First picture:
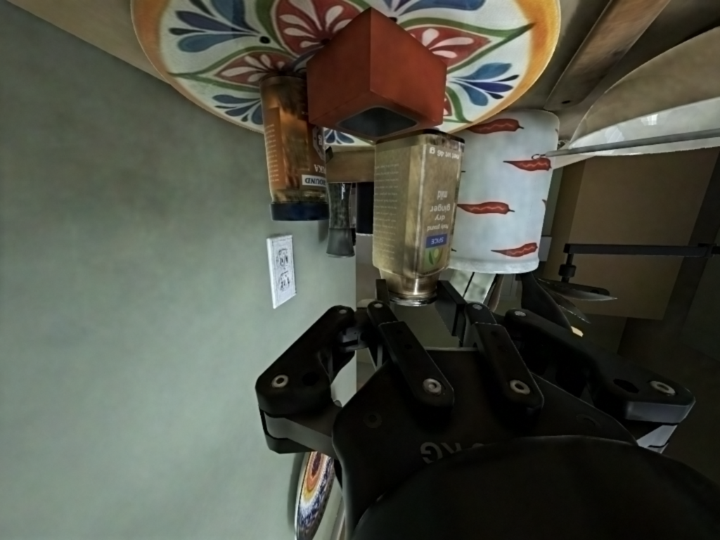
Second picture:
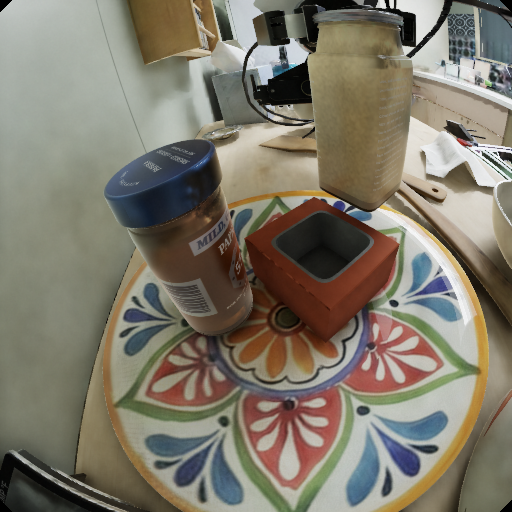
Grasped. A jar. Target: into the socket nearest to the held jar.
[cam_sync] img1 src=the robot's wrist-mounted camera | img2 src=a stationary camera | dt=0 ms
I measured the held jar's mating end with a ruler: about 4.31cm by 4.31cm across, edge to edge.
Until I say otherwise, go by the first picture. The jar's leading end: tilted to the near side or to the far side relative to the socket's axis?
Near side

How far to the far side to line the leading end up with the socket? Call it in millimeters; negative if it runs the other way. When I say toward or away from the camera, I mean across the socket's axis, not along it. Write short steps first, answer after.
The first picture: leading end at (419, 139), socket at (377, 124)
The second picture: leading end at (360, 186), socket at (322, 241)
Let g be the gap along the axis, d the offset away from the first picture's camera, and s the offset to the right in the first picture
s ≈ 28.9 mm
In the first picture it looks 8.4 mm out along the axis: 0.95 g + 0.31 d - 0.02 s = 8.4
In the second picture it looks 35.7 mm out along the axis: 0.73 g - 0.67 d + 0.08 s = 35.7
Solving: g = 19.0 mm, d = -29.2 mm
Answer: 29.2

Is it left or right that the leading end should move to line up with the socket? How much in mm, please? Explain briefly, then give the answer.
Leading end at (419, 139), socket at (377, 124)
Gap along the axis ≈ 19.0 mm
Pushed straight in, it lands at (421, 104)
Its miss has a component of 43.6 px right
Scale that way ≈ 1.51 px/mm
Offset = 43.6 / 1.51 = 28.9 mm
Answer: Left, 28.9 mm

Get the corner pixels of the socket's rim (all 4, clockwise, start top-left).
(334, 125), (377, 104), (420, 123), (376, 138)

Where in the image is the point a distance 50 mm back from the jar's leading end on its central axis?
(413, 221)

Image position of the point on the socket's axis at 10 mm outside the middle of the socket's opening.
(376, 139)

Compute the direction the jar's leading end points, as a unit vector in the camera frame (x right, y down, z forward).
[0.01, -0.95, -0.30]

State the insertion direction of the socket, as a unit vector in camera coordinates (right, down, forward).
[0.00, -0.97, -0.24]

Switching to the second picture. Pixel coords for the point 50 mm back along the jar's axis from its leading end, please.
(363, 112)

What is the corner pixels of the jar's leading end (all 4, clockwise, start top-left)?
(314, 188), (352, 164), (403, 186), (370, 217)

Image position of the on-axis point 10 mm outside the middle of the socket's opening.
(323, 228)

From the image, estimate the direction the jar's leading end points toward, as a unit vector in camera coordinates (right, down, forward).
[0.20, 0.64, 0.74]

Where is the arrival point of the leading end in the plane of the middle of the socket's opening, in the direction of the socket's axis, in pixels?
(358, 210)

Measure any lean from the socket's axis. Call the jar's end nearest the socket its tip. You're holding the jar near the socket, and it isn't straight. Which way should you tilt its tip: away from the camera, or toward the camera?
toward
